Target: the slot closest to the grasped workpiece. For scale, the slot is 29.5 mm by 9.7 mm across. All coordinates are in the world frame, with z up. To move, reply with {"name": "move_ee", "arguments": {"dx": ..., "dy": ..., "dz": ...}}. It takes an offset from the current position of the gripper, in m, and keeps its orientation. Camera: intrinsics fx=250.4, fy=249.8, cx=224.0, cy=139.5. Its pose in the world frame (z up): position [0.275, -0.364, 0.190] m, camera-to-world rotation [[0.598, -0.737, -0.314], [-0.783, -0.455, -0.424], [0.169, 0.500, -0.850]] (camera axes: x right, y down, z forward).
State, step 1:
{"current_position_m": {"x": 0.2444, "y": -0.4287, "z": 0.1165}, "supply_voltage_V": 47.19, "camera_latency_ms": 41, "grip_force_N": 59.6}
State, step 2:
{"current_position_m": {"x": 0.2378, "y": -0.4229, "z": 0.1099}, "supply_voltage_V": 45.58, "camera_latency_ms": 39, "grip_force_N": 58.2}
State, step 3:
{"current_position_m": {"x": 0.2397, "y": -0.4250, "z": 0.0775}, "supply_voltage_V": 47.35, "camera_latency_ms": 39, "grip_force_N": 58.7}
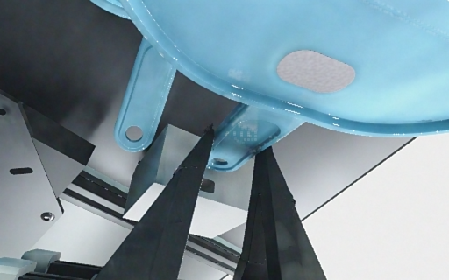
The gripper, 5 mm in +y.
{"name": "move_ee", "arguments": {"dx": 0.0000, "dy": 0.0050, "dz": 0.0000}}
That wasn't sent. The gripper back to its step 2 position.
{"name": "move_ee", "arguments": {"dx": -0.0019, "dy": 0.0021, "dz": 0.0324}}
